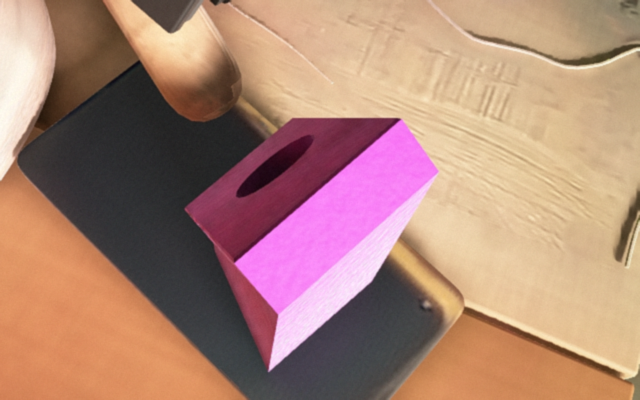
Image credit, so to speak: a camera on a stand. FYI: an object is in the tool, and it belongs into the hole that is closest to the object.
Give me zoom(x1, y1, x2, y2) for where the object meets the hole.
zoom(120, 0, 370, 250)
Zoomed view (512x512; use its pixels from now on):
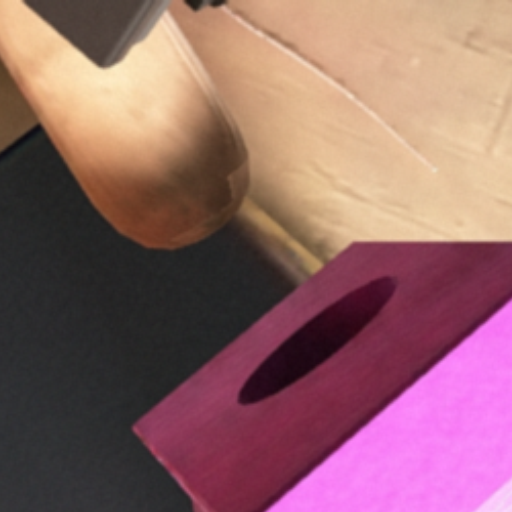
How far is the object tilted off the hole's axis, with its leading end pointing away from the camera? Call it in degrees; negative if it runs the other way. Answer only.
+3
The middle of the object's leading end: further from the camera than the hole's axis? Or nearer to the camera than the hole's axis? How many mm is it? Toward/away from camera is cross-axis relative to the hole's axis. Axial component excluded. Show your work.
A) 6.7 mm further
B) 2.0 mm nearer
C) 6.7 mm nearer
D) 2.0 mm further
Leading end at (208, 231), hole at (317, 339)
Gap along the axis ≈ 20.0 mm
Pushed straight in, it lands at (297, 342)
Its miss has a component of 9.7 px further from the camera
Scale that way ≈ 1.45 px/mm
Offset = 9.7 / 1.45 = 6.7 mm
Answer: A
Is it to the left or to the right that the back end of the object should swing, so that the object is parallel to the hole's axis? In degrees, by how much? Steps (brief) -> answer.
Leading end at (208, 231)
10 mm back along its center line: (168, 168)
If it were straight, that would be at (161, 173)
The difference has a component of 8.2 px to the right
At about 7.37 px/mm, that's 8.2 / 7.37 = 1.1 mm
Its back end leans asin(1.1 / 10) = 6° that way, so its leading end points to the left
Answer: Left, 6°
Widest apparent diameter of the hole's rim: 203 px
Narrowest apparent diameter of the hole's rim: 42 px
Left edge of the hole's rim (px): (237, 402)
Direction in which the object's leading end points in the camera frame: [0.49, 0.81, 0.33]
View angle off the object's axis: 81°
